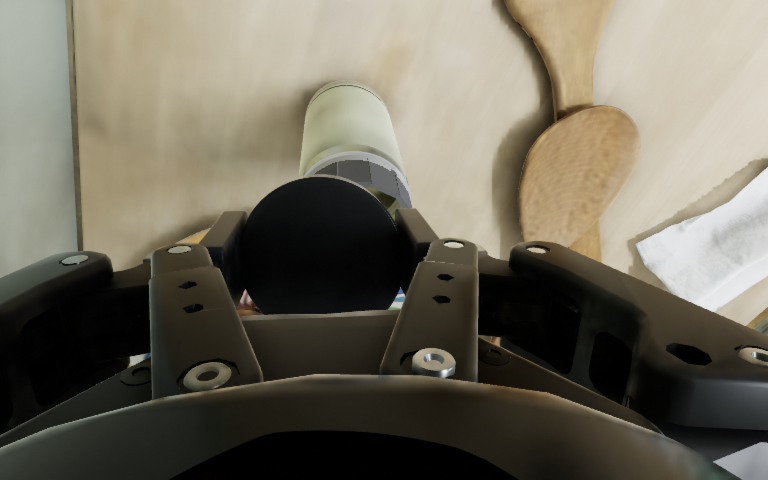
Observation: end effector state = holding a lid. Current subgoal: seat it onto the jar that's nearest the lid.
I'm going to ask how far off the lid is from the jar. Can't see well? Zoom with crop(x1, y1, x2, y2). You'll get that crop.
crop(200, 50, 560, 410)
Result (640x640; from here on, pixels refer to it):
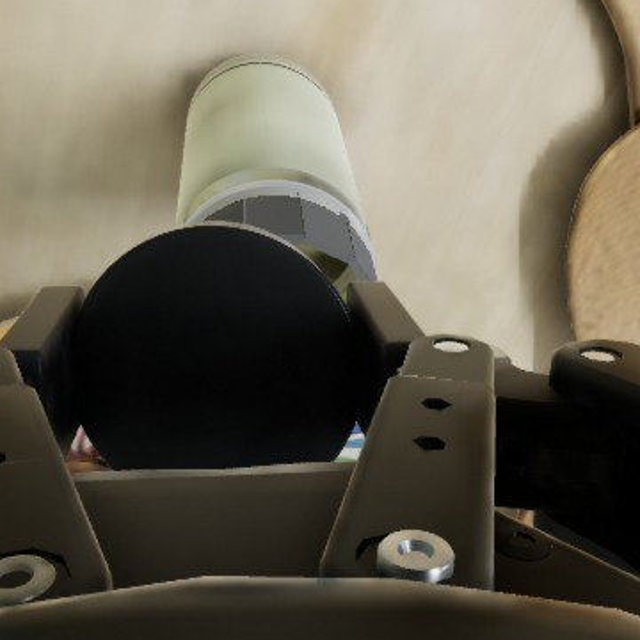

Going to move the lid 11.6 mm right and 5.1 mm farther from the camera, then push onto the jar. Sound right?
Not yet. Swing the lid's back end 27 degrees farther from the camera, pivoting on its leading end. Then make that move, and push it straight on.

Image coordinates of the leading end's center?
x=221, y=353

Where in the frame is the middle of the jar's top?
x=279, y=325

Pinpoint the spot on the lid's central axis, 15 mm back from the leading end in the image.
x=219, y=370

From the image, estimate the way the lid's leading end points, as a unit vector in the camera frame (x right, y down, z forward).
[-0.10, -0.17, 0.98]

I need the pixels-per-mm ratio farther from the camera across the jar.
3.9

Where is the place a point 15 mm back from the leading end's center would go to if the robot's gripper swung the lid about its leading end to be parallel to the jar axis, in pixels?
x=221, y=407

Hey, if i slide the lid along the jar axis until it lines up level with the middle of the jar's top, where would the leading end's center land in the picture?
x=222, y=307
